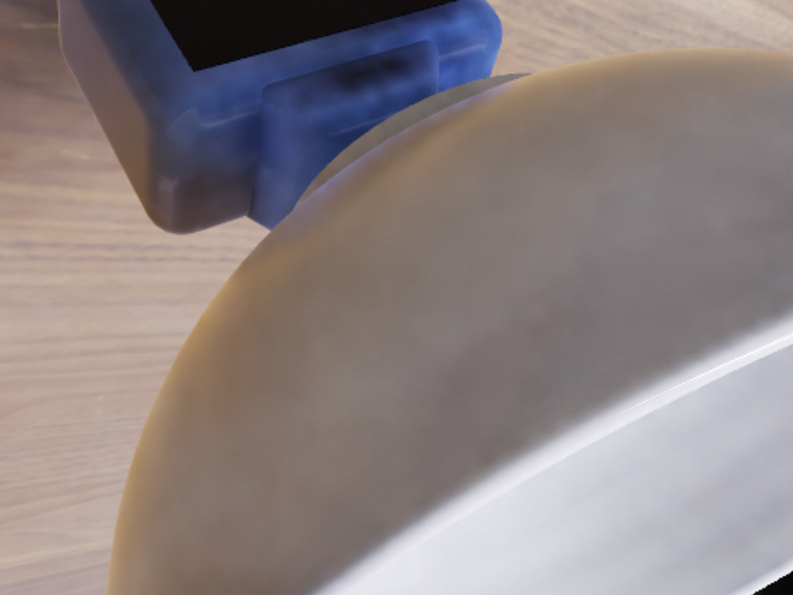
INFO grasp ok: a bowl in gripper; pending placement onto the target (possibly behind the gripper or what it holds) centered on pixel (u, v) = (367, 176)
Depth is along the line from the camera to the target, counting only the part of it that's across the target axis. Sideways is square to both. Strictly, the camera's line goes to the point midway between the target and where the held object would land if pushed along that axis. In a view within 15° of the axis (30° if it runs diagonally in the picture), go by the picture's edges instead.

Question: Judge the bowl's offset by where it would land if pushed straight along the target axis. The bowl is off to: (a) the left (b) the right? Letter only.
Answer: b

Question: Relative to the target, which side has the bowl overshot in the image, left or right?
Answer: Right

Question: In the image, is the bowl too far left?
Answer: No

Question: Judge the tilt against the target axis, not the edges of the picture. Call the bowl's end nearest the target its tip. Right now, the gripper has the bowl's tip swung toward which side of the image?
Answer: Right

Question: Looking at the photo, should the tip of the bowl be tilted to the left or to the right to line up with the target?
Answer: To the left.

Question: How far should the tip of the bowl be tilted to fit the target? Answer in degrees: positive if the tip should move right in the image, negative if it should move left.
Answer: -5°
